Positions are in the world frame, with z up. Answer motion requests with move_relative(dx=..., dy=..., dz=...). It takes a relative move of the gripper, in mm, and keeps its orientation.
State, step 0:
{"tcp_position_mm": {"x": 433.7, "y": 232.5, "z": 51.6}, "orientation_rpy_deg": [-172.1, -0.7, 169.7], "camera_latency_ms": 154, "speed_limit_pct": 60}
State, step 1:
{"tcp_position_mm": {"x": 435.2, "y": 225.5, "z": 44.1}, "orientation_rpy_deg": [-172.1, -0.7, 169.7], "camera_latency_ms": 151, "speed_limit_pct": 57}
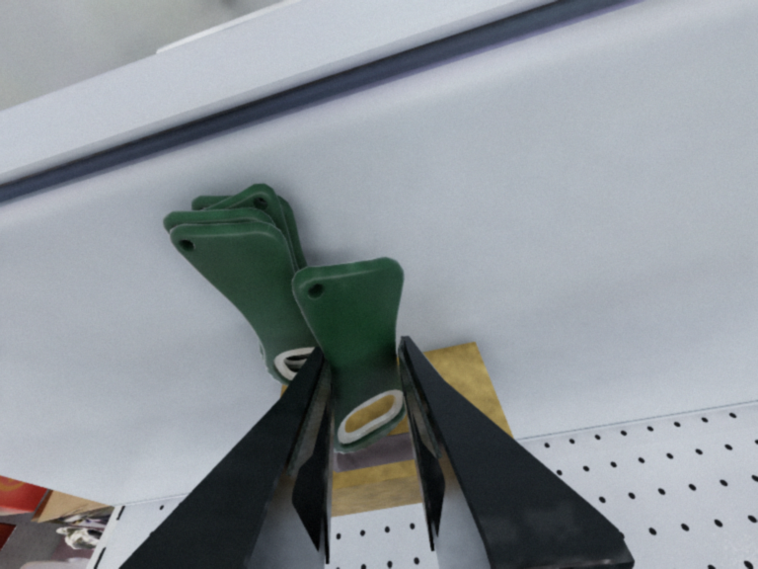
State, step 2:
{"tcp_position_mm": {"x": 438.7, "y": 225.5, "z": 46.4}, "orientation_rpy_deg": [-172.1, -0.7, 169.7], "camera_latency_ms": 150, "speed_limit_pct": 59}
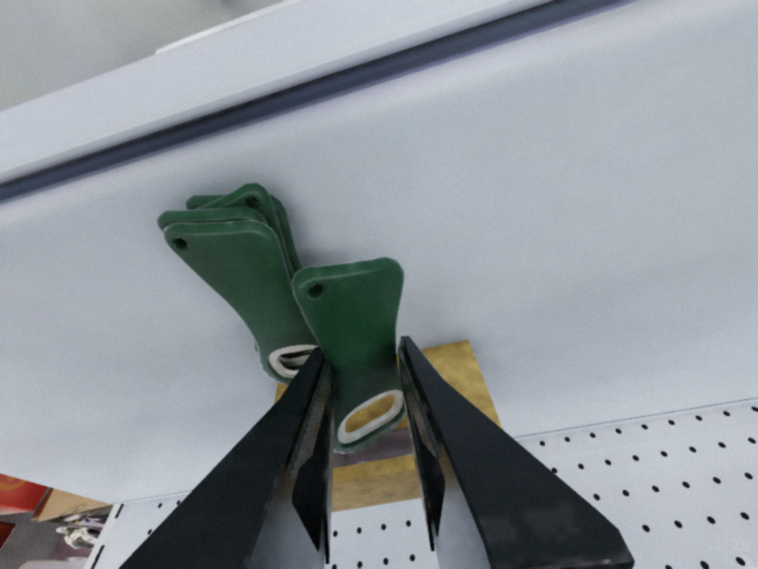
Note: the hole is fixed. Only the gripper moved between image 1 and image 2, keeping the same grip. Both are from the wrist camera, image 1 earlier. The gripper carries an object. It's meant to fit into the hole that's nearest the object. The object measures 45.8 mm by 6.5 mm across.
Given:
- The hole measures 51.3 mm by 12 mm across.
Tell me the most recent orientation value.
[-172.1, -0.7, 169.7]
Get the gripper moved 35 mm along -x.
move_relative(dx=-35.0, dy=0.0, dz=0.0)
